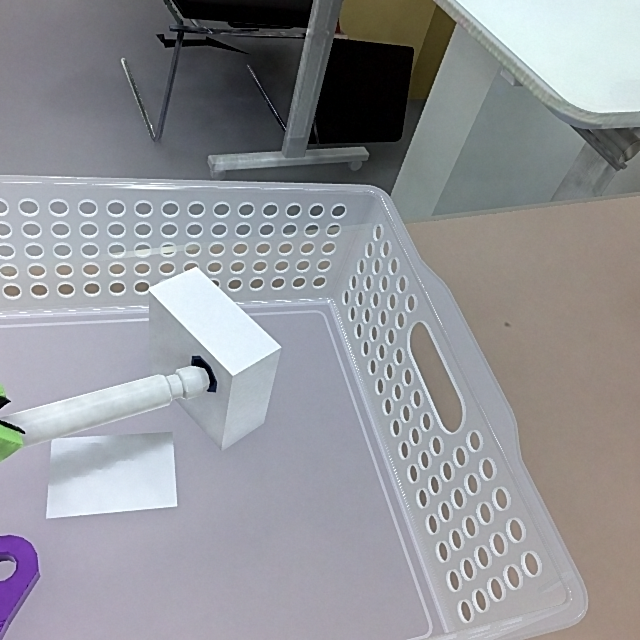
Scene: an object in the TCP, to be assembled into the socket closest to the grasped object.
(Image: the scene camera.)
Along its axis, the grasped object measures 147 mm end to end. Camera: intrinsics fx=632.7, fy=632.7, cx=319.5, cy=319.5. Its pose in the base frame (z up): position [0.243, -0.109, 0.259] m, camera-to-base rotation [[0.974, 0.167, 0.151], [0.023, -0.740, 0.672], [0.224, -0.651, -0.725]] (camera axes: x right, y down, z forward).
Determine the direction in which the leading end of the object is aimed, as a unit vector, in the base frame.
[0.85, 0.53, -0.06]
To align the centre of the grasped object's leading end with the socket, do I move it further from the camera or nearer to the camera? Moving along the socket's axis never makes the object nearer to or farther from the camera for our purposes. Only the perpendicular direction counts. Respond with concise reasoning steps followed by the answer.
Leading end at (205, 377), socket at (203, 374)
Gap along the axis ≈ 1.8 mm
Pushed straight in, it lands at (209, 375)
Its miss has a component of 3.6 px nearer to the camera
Scale that way ≈ 1.03 px/mm
Offset = 3.6 / 1.03 = 3.5 mm
Answer: Further
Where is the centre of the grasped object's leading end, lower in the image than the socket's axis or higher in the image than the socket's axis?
Lower
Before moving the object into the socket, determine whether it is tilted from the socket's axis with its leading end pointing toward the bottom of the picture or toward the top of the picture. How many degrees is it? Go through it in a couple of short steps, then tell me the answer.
Leading end at (205, 377)
50 mm back along its center line: (80, 413)
If it were straight, that would be at (94, 442)
The difference has a component of 32.1 px toward the top of the picture
At about 2.75 px/mm, that's 32.1 / 2.75 = 11.7 mm
Its tail end leans asin(11.7 / 50) = 14° that way, so its leading end points toward the bottom of the picture
Answer: 14 degrees down
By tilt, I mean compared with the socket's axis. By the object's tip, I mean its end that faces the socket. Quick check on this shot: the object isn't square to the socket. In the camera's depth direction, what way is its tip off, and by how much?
Toward the camera, 4°
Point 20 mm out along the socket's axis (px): (163, 397)
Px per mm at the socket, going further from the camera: 1.0
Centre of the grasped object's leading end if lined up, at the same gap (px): (200, 376)
